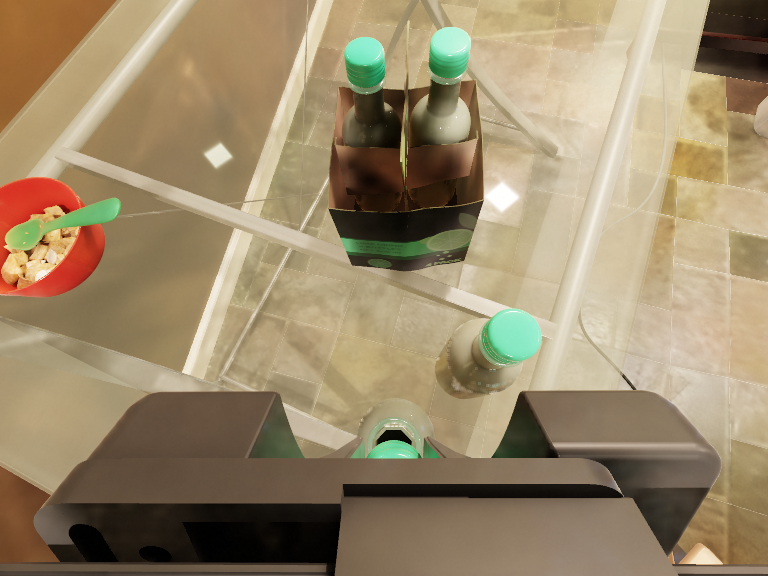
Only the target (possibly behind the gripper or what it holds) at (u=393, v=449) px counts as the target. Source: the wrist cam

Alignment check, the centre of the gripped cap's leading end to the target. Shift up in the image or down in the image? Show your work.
Leading end at (394, 473), target at (393, 449)
Gap along the axis ≈ 10.9 mm
Pushed straight on, it lands at (394, 469)
Its miss has a component of 20.5 px down in the image
Scale that way ≈ 2.51 px/mm
Offset = 20.5 / 2.51 = 8.2 mm
Final answer: up
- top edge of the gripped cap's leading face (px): (394, 440)
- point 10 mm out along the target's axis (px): (393, 451)
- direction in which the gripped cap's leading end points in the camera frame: [0.01, 0.18, 0.98]
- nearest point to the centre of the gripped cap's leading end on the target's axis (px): (393, 451)
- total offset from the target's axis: 8.2 mm
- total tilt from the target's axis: 8°
